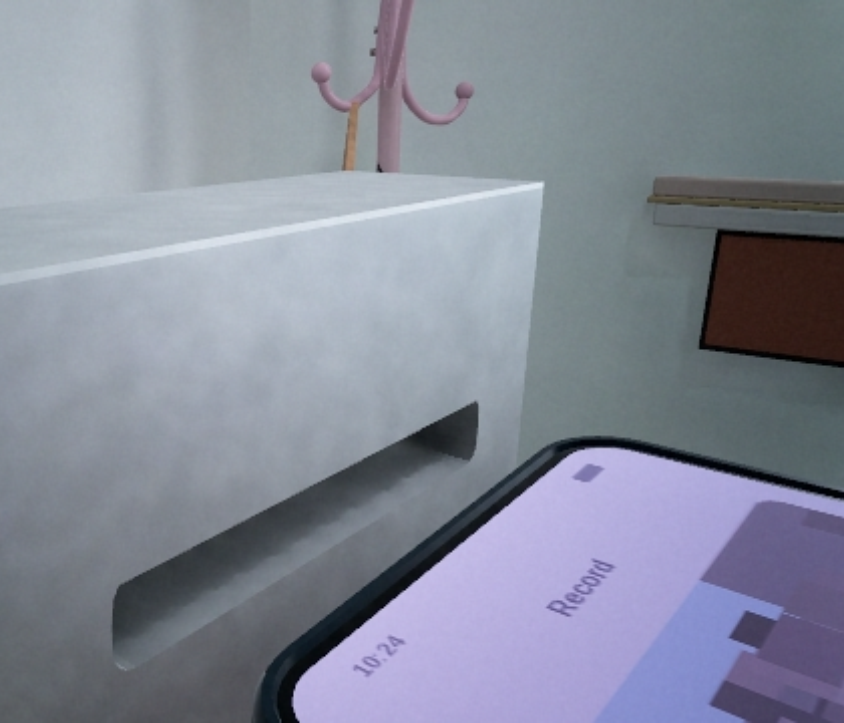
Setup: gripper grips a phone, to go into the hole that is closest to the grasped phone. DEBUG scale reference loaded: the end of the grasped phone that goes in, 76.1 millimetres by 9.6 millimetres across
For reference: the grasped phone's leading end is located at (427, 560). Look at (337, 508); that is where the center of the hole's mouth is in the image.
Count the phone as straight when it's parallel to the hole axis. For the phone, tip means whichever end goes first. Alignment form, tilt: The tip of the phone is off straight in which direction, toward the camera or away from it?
The tip is off straight by 2° away from the camera.
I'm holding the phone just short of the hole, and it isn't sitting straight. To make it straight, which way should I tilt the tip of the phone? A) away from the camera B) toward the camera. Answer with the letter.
B
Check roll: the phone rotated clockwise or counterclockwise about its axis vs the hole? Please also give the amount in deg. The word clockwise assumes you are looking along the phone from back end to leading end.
Counterclockwise, 5 degrees
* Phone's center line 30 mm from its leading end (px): (700, 665)
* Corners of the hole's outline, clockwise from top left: (109, 590), (480, 398), (475, 459), (114, 681)
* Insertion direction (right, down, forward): [-0.73, -0.19, 0.66]
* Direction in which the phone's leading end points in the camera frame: [-0.71, -0.18, 0.68]
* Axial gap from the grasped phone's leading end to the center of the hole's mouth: 0.0143 m
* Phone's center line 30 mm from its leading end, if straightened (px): (702, 666)
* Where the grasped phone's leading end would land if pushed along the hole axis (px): (330, 522)
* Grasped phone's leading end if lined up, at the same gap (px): (434, 544)
